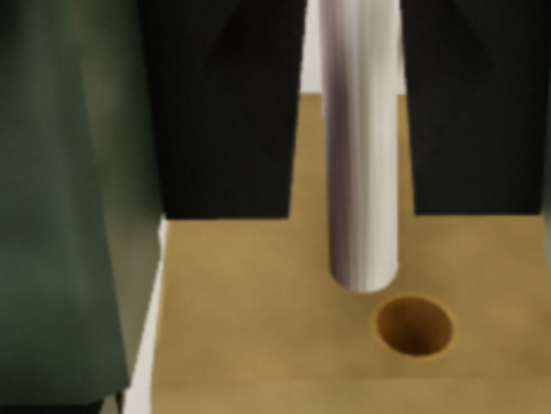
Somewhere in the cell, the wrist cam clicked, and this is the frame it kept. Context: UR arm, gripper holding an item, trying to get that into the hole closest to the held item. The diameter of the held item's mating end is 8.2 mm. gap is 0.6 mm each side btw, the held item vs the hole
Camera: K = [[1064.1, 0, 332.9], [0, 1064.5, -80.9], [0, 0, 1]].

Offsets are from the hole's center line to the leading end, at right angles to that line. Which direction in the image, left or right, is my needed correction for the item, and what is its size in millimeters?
Right, 7.0 mm
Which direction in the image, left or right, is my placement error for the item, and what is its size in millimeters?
Left, 7.0 mm
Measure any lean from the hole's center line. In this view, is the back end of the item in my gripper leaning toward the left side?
Yes
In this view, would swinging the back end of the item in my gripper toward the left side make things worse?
Yes
